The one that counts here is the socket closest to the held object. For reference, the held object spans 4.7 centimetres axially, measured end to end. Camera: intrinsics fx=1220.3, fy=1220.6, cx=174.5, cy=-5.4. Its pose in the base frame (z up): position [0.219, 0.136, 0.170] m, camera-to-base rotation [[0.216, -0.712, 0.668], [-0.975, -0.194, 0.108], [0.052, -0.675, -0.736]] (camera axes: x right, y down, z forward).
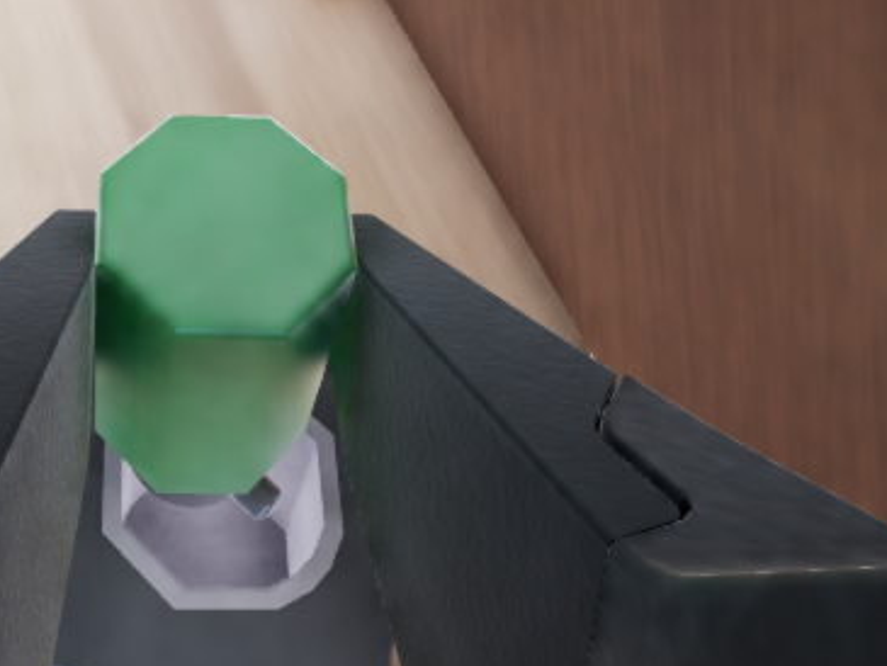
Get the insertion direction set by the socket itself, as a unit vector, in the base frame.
[0.00, 0.00, -1.00]

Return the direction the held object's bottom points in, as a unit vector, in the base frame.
[0.02, 0.00, -1.00]

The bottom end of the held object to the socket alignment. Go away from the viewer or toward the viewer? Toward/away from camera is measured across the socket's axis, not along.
Toward

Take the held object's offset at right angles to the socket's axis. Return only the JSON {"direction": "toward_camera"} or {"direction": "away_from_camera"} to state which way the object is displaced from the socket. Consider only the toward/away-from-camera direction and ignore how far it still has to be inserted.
{"direction": "away_from_camera"}

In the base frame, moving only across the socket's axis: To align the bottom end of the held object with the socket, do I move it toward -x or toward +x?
-x

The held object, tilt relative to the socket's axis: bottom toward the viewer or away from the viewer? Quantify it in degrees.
Away, 1 degree
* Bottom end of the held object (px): [190, 446]
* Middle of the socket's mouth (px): [221, 482]
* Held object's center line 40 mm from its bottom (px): [219, 258]
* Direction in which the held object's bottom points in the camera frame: [-0.05, 0.66, 0.75]

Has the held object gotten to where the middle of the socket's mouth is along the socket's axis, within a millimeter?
Yes
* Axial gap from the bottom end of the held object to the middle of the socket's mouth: 1 mm
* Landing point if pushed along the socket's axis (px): [190, 448]
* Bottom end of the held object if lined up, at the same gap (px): [221, 479]
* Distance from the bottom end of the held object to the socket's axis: 5 mm
